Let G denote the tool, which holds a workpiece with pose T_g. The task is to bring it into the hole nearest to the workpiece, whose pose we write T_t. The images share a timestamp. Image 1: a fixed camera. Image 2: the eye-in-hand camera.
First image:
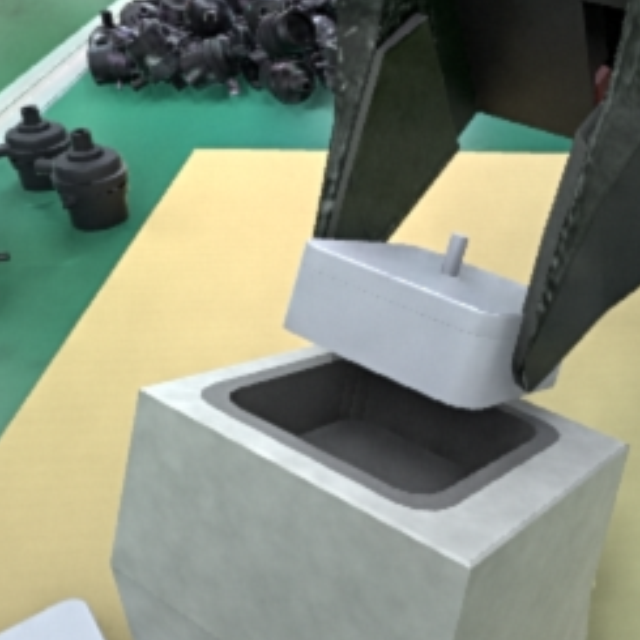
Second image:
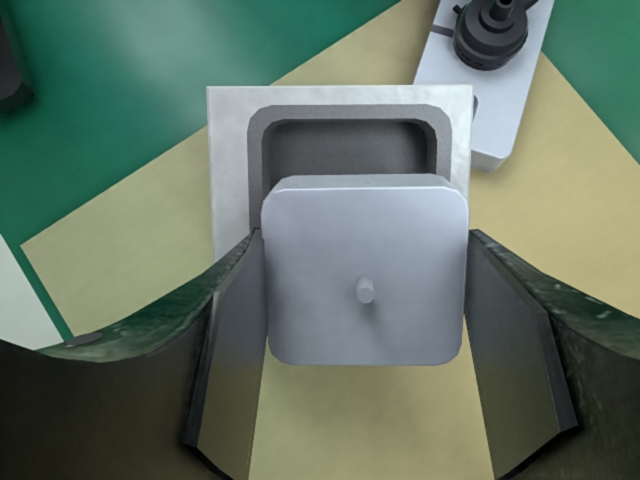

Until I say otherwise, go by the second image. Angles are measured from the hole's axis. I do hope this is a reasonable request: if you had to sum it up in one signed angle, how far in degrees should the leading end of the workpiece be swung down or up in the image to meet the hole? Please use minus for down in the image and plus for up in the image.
-6.1°
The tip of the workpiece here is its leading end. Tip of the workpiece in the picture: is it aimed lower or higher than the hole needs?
higher
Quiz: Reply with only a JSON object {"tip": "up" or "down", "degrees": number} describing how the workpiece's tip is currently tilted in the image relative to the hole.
{"tip": "up", "degrees": 6.1}
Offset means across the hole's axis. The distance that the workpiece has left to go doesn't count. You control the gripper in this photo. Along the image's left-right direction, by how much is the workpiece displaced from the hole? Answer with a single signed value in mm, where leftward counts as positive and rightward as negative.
-4 mm
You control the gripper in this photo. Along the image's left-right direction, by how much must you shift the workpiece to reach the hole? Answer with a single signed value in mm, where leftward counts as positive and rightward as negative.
+4 mm
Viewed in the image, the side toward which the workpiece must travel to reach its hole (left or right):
Left
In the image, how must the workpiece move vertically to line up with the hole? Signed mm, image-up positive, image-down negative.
+16 mm
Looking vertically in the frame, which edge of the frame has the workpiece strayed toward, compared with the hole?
The bottom edge
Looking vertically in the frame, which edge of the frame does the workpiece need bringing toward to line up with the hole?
The top edge
